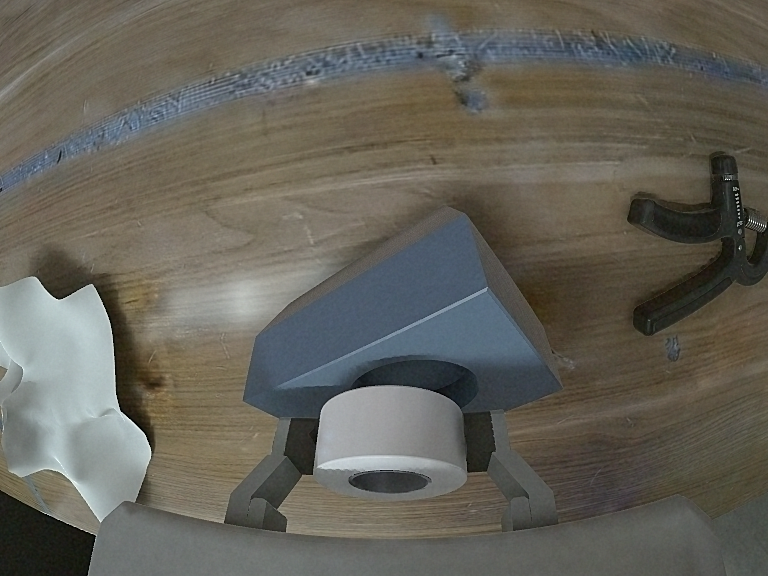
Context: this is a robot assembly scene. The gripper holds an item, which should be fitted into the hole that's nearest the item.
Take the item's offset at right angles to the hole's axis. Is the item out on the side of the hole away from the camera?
No
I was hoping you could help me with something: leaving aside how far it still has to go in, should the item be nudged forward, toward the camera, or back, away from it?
back
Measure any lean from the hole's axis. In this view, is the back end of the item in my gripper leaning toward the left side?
Yes
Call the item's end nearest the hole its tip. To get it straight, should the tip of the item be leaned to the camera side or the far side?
Lean it 2.0° to the camera side.
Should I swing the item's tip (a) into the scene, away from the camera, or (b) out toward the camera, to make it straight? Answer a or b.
b
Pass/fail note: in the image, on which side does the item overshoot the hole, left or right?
Left
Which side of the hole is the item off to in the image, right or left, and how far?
Left, 9.6 mm
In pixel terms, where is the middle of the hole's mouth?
x=414, y=395
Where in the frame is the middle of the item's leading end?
x=391, y=420
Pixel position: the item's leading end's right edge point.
x=462, y=418
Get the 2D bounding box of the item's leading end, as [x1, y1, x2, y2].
[321, 384, 462, 446]
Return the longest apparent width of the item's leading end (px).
141
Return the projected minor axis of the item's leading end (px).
62
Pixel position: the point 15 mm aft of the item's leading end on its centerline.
x=390, y=457
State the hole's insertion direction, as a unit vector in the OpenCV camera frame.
[-0.02, -0.72, 0.69]
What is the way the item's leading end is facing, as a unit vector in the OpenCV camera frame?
[0.03, -0.70, 0.71]
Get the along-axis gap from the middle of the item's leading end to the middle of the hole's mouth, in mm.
14.7
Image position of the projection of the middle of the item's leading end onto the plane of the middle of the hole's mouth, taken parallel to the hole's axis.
x=390, y=387
